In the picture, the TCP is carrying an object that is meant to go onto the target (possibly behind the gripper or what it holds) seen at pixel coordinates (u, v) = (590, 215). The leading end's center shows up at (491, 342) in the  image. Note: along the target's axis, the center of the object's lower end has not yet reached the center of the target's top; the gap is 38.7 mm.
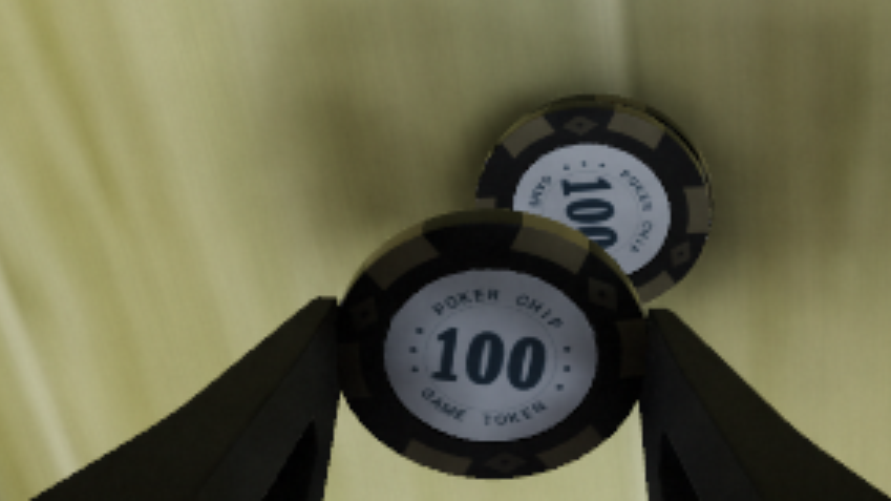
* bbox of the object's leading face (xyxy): [337, 207, 646, 460]
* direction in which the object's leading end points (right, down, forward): [0.01, -0.35, 0.94]
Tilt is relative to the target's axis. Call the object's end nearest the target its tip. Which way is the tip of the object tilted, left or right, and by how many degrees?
Left, 7 degrees
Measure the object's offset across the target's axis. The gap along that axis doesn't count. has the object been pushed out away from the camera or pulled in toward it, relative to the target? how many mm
pulled in toward the camera, 2.3 mm
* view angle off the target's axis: 31°
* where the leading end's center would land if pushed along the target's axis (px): (525, 192)
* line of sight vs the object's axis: 40°
